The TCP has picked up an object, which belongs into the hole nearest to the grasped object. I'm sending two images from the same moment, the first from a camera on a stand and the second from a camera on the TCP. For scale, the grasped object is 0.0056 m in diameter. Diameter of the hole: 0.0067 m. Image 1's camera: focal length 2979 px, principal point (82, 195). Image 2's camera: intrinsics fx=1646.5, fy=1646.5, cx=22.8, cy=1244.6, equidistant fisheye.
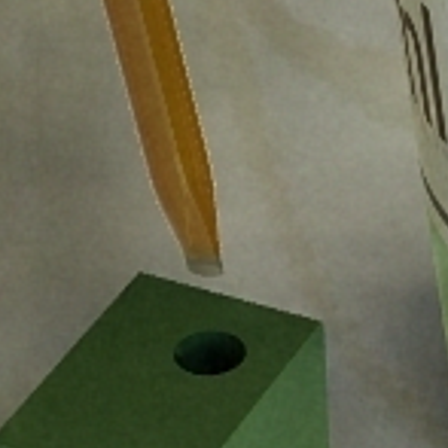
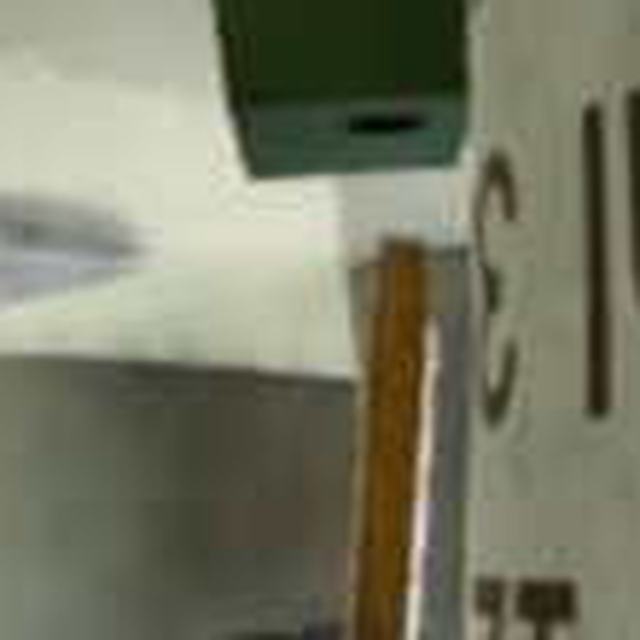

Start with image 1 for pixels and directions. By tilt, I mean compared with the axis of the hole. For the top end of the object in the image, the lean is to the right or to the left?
left
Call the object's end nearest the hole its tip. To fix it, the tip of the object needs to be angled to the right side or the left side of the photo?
It needs to be angled to the left side.
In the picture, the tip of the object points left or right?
right
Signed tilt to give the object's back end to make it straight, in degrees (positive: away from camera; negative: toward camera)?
-2°
